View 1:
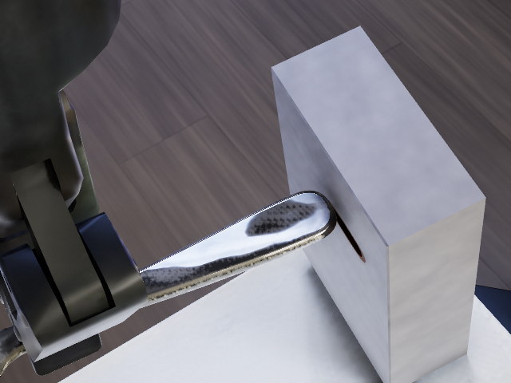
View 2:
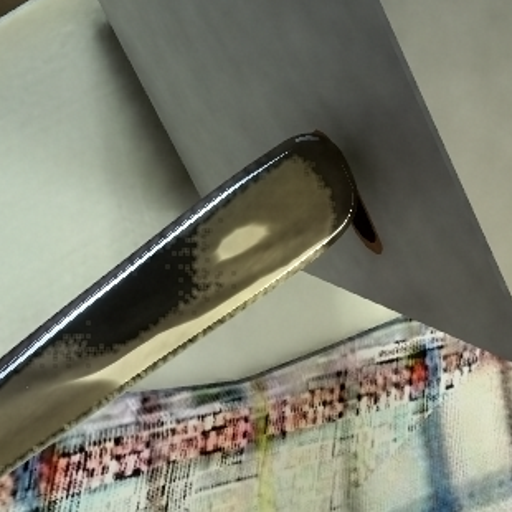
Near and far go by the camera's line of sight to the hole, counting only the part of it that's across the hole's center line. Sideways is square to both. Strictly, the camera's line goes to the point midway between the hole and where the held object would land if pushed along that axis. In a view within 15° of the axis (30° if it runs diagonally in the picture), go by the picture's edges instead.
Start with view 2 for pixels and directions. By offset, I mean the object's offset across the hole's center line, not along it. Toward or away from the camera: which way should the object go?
Away from the camera

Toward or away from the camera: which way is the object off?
Toward the camera

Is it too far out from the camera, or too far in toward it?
Too far in toward the camera, 9.2 mm.

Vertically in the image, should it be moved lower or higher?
Lower

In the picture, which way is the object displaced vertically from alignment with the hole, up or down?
Up

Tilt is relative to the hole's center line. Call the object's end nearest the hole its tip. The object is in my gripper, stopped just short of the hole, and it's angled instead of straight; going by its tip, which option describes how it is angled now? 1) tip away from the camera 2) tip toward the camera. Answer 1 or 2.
1
